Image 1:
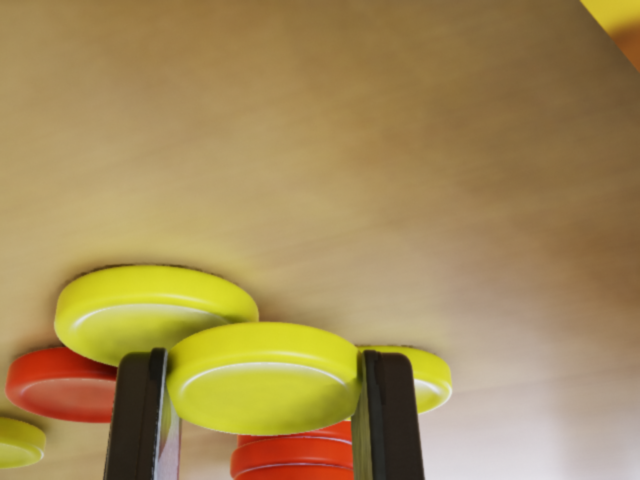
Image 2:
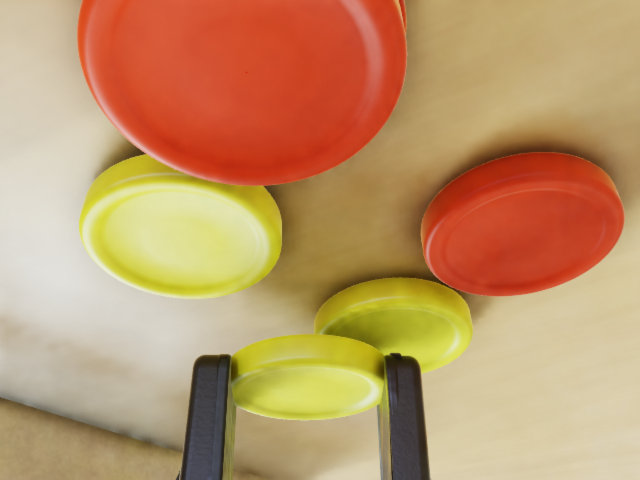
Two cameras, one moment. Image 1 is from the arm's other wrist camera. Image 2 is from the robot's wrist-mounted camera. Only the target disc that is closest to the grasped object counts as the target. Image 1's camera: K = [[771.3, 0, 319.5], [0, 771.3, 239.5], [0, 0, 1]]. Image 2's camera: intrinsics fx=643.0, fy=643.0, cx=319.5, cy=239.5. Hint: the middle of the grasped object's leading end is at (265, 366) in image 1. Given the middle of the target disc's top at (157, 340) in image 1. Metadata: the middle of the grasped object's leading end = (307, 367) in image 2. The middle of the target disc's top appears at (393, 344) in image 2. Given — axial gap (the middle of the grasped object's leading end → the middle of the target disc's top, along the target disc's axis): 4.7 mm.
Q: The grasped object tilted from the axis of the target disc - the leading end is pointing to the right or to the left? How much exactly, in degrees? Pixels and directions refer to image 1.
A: 0°
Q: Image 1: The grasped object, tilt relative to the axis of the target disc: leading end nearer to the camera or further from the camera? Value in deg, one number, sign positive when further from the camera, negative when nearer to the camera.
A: 5
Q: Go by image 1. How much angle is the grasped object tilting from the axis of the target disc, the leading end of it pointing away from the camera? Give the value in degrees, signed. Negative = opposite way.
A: 5
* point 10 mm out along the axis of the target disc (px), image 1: (152, 401)
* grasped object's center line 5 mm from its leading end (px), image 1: (265, 396)
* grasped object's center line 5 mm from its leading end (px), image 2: (308, 391)
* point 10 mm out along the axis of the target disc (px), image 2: (398, 390)
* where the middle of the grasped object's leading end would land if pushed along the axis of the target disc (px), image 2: (307, 345)
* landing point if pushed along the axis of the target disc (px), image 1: (266, 339)
